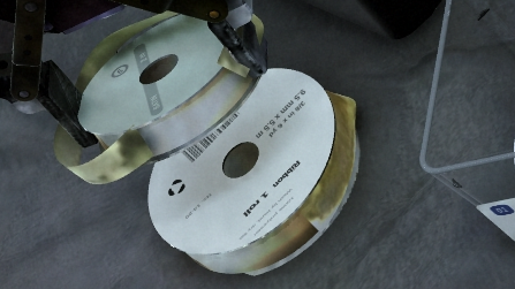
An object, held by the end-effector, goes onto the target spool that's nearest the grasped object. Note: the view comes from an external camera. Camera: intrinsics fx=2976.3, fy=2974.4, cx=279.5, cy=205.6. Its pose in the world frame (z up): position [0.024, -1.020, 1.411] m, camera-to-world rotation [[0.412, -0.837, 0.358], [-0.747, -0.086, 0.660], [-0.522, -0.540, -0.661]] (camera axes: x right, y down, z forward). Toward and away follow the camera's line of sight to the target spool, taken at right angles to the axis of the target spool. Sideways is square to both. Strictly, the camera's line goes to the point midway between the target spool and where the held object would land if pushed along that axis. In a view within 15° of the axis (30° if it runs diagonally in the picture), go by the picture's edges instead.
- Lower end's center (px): (182, 103)
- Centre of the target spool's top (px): (239, 159)
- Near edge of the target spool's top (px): (291, 213)
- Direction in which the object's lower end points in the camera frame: [0.50, 0.73, 0.47]
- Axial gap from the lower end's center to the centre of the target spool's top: 45.9 mm
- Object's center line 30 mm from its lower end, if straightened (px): (144, 64)
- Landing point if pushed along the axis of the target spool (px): (237, 161)
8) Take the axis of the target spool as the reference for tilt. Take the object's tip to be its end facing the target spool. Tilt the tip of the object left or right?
Right
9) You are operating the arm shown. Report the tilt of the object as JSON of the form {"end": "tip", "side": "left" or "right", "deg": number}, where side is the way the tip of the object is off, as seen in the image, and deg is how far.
{"end": "tip", "side": "left", "deg": 8}
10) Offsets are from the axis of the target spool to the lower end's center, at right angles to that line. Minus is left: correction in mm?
0.9 mm
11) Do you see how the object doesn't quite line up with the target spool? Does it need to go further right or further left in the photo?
It needs to go further right.
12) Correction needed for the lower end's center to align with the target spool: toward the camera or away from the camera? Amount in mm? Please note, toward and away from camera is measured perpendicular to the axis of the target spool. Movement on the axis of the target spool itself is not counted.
0.0 mm
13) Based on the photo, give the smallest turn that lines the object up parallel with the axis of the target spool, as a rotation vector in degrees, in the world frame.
[7, -14, 0]
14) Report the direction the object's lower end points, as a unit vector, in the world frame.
[-0.24, -0.13, -0.96]
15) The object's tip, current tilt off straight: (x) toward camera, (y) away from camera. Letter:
x
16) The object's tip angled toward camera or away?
toward
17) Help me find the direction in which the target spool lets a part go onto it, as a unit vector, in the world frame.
[0.00, 0.00, -1.00]
